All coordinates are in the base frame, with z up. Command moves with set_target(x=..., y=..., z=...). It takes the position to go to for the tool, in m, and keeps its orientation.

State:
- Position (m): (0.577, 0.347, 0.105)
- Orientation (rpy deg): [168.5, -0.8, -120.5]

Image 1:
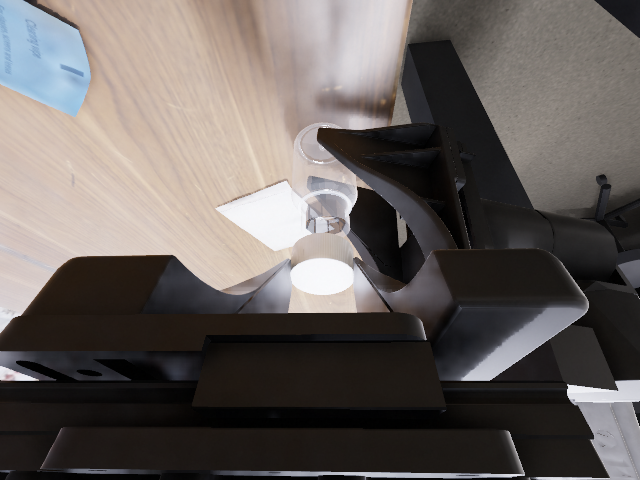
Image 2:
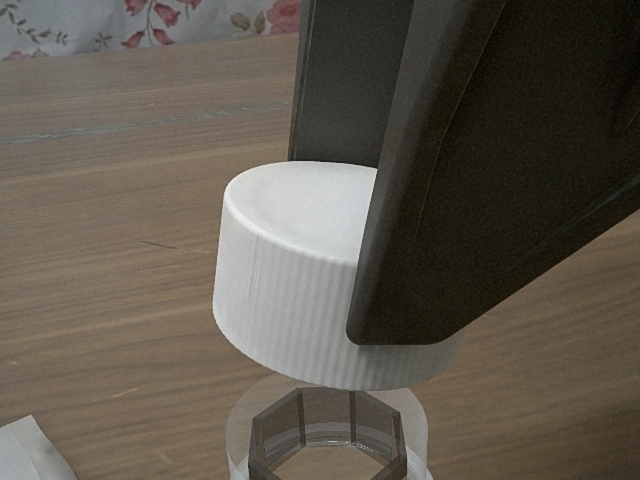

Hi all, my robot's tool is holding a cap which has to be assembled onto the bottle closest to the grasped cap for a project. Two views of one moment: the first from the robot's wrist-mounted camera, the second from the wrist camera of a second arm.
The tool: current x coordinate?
0.577
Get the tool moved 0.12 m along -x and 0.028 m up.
set_target(x=0.457, y=0.347, z=0.133)
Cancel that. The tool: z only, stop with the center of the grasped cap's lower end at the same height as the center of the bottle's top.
set_target(x=0.577, y=0.347, z=0.084)
